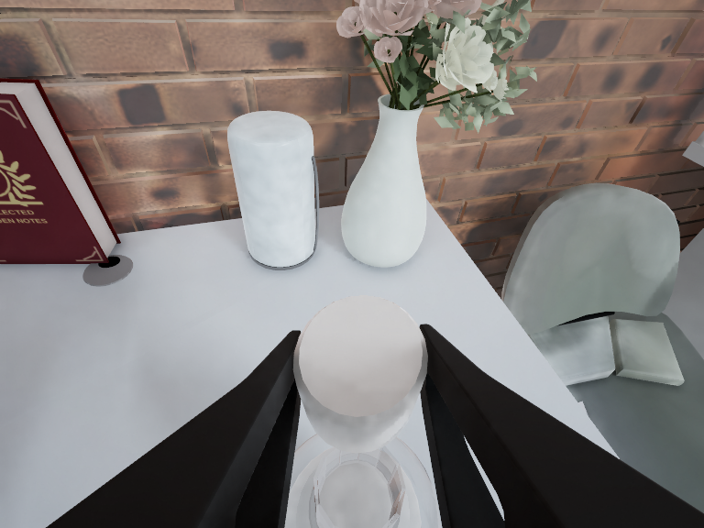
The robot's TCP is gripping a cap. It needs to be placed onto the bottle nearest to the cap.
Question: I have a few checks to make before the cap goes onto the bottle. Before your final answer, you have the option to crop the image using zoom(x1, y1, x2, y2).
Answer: zoom(190, 238, 480, 528)
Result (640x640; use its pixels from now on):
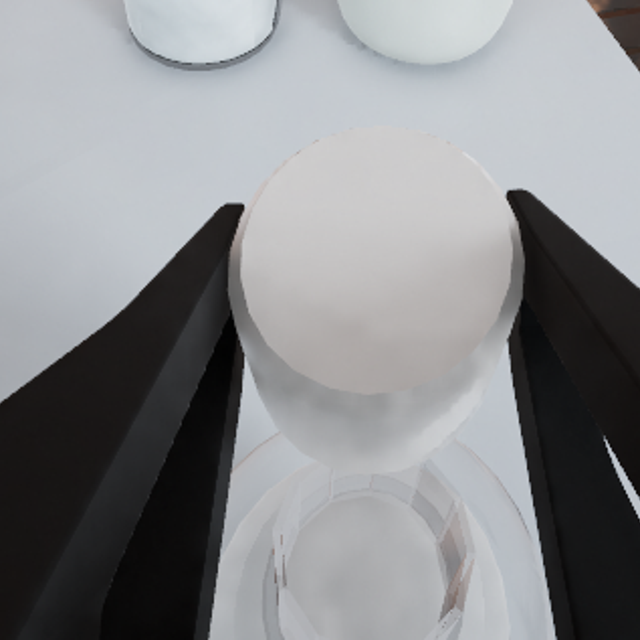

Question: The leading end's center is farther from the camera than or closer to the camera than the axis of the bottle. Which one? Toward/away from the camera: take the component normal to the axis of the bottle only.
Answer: Farther

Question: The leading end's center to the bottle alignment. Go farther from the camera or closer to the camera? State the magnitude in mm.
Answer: Closer, 17.7 mm

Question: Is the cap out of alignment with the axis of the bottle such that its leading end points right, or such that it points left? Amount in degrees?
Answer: Right, 2 degrees

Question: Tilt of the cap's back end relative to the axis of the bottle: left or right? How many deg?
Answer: Left, 2 degrees

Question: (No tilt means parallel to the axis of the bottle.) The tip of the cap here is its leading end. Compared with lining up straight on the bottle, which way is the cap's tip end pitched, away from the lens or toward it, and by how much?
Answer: Away from the lens, 9°

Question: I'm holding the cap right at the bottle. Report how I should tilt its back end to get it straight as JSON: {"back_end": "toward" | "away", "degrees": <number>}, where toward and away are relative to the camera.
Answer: {"back_end": "away", "degrees": 9}

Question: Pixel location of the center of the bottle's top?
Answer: (374, 541)

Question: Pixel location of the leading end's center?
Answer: (374, 332)

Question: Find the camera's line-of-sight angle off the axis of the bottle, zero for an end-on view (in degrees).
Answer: 15 degrees

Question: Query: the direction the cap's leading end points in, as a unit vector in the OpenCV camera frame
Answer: [0.01, 0.61, 0.79]

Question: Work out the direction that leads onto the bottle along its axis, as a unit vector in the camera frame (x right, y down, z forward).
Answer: [-0.06, 0.72, 0.70]

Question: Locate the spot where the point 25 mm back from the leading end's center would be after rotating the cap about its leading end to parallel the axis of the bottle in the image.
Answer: (388, 236)

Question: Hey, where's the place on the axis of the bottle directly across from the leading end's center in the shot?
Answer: (392, 466)

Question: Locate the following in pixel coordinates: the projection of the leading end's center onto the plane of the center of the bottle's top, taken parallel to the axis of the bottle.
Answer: (361, 422)

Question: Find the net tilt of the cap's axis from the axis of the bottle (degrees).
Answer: 9 degrees
